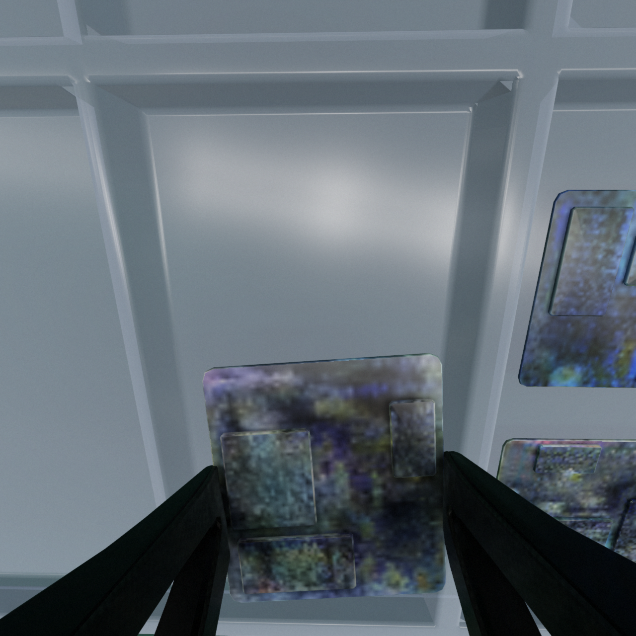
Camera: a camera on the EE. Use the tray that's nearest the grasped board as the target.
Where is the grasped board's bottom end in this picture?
[329, 484]

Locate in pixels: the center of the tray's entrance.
[307, 424]

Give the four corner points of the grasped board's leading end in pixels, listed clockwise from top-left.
[201, 367], [440, 351], [445, 589], [231, 600]

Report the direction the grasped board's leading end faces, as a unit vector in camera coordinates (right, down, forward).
[0.01, -0.16, 0.99]

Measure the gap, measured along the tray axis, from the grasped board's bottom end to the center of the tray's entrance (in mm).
14.5

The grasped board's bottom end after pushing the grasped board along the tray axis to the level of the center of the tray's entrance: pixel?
[329, 446]

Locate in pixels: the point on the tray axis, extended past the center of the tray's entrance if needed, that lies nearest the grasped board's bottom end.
[304, 459]

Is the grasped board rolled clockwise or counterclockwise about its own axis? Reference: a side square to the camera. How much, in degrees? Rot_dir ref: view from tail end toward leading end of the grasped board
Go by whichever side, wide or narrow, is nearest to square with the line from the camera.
2.1° counterclockwise

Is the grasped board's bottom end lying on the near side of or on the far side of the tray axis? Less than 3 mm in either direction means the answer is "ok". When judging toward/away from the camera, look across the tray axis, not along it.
Far side

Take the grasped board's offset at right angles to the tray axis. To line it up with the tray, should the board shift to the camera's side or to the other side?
the camera's side

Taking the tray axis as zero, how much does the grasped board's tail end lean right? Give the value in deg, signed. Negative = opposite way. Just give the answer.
0.4

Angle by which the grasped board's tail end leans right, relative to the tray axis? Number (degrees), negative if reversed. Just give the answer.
0.4

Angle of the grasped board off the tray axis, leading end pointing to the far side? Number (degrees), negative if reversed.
10.0

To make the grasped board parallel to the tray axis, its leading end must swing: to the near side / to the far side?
Near side

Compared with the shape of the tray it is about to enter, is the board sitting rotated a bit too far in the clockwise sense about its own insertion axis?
No

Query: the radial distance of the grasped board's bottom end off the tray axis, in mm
9.7
